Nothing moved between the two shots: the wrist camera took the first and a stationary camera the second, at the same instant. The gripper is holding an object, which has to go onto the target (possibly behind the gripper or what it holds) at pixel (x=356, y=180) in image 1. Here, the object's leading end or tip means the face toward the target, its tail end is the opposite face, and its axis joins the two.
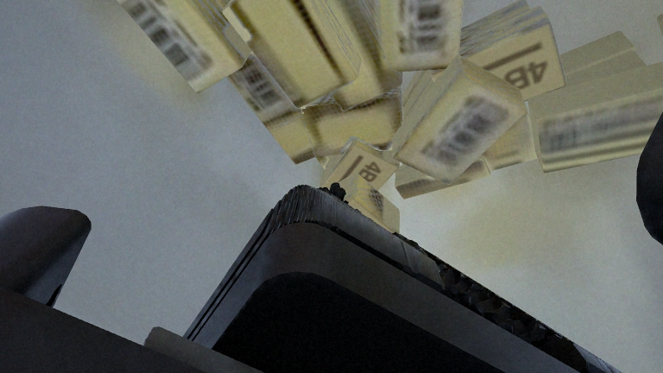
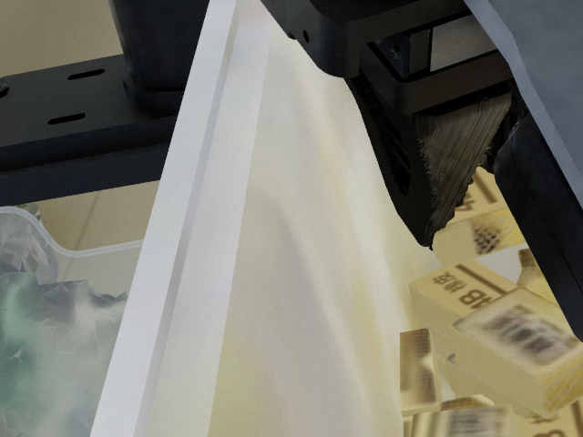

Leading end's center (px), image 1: (341, 211)
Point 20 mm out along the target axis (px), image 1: (351, 224)
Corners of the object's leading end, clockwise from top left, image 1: (285, 213), (356, 169), (401, 209), (329, 245)
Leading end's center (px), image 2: (465, 225)
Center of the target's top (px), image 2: (468, 287)
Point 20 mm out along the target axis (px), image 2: (453, 217)
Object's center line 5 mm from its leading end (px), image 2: (461, 207)
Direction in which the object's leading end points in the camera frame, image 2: [0.23, 0.85, 0.48]
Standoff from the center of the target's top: 15.5 mm
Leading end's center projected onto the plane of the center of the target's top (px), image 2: (476, 279)
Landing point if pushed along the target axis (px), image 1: (346, 178)
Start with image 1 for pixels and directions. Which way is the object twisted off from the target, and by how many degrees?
Clockwise, 18°
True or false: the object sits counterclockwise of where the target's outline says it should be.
False.
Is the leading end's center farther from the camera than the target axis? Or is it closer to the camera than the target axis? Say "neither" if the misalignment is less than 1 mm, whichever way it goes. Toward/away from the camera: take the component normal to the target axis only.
neither
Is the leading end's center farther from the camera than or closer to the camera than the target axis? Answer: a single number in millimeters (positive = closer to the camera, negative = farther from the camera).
0.1
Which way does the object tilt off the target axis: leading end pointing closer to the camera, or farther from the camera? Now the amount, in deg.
0°
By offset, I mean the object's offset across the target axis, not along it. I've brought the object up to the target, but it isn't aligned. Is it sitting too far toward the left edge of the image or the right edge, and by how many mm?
The left edge, 3.7 mm
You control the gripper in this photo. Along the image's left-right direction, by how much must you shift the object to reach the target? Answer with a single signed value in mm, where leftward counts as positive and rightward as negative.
-3.7 mm
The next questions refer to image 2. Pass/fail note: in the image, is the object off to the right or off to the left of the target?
Off to the right
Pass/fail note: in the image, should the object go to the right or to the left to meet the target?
To the left
